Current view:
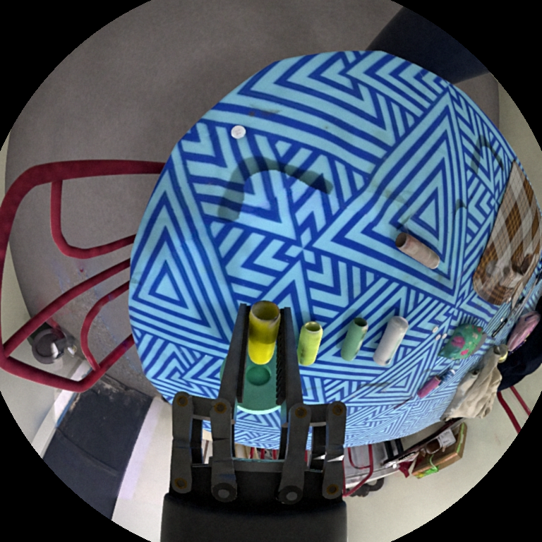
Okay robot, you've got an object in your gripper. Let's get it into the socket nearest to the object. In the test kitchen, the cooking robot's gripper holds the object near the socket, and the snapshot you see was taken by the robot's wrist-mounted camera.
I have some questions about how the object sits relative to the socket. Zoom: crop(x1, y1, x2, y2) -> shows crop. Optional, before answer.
crop(220, 300, 330, 410)
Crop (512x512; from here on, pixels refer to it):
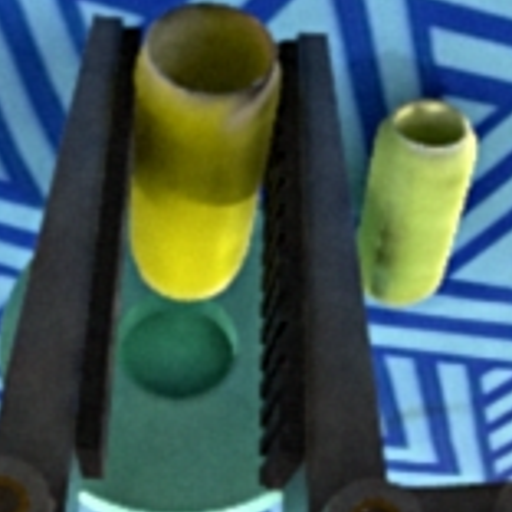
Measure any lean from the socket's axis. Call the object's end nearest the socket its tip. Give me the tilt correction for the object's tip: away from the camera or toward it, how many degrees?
Away from the camera, 5°
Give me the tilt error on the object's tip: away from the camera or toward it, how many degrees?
Toward the camera, 5°
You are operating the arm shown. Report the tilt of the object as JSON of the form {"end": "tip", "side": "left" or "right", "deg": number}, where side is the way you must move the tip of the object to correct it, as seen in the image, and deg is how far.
{"end": "tip", "side": "right", "deg": 4}
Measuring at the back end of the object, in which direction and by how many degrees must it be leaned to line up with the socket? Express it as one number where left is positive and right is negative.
+4°
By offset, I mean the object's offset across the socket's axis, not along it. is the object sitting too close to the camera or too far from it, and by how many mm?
too far from the camera, 6 mm
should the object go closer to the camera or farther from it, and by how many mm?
closer to the camera, 6 mm
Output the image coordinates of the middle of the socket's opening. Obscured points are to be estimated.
(176, 343)
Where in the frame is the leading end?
(187, 256)
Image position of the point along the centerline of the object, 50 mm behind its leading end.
(207, 82)
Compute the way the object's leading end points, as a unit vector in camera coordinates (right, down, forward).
[-0.10, 0.80, 0.59]
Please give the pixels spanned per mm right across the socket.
4.8
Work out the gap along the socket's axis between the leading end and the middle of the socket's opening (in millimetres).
32 mm
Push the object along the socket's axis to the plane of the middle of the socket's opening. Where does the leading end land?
(187, 319)
